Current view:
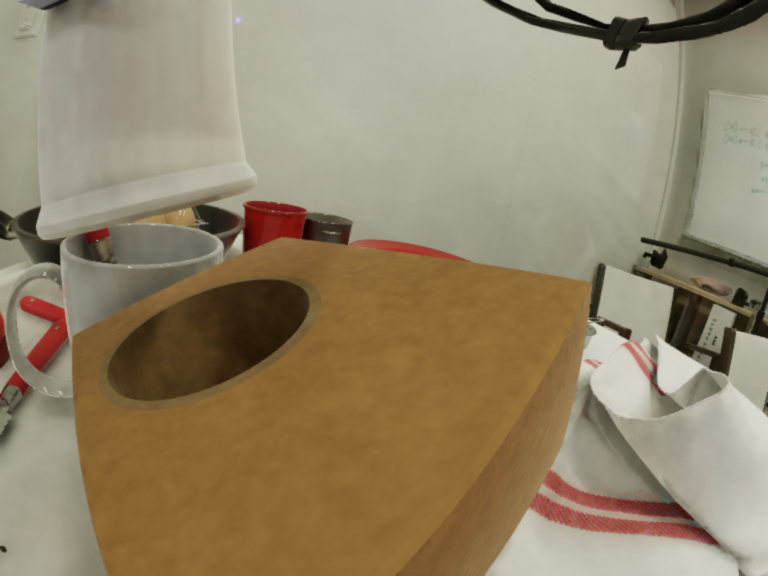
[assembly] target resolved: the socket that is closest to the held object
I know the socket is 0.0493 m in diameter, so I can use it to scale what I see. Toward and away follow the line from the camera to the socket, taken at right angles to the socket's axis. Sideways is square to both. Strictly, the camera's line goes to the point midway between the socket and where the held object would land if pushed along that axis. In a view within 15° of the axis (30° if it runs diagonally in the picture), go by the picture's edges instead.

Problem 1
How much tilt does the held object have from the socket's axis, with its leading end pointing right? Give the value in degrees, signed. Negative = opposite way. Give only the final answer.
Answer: -6.8
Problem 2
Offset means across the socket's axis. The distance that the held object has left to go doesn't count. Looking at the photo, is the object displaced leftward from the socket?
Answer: Yes
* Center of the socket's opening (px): (203, 327)
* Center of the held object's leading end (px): (147, 206)
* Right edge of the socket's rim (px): (299, 286)
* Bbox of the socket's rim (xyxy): [107, 279, 308, 400]
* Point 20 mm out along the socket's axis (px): (172, 241)
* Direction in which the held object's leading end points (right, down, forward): [0.04, 0.92, 0.38]
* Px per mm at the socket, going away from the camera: 1.7
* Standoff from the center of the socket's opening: 28 mm
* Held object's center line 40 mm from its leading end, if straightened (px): (115, 24)
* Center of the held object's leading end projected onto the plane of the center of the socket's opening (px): (190, 330)
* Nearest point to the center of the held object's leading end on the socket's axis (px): (160, 201)
